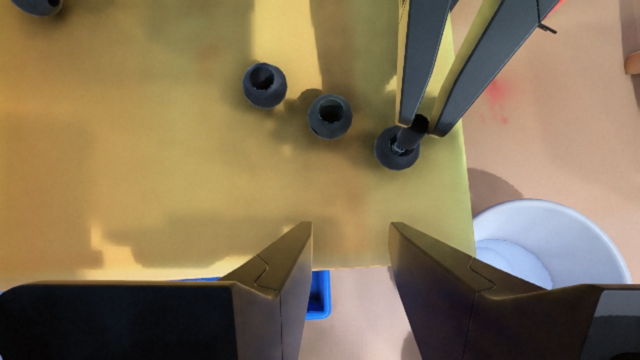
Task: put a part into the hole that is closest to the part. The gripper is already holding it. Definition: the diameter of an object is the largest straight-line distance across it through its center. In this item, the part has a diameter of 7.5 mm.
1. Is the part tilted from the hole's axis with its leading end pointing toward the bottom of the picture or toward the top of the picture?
down
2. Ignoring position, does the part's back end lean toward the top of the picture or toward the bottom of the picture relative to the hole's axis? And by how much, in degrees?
12 deg up
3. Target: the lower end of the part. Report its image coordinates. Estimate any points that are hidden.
x=407, y=140
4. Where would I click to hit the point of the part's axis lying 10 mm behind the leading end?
x=415, y=127
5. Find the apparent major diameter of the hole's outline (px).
25
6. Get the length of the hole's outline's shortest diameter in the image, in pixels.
24
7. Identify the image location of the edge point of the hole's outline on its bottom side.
x=402, y=156
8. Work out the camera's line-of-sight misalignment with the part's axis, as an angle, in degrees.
29
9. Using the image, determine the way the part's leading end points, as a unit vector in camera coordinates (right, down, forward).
[-0.02, 0.30, 0.95]
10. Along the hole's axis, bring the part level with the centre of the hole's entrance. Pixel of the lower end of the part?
x=402, y=143
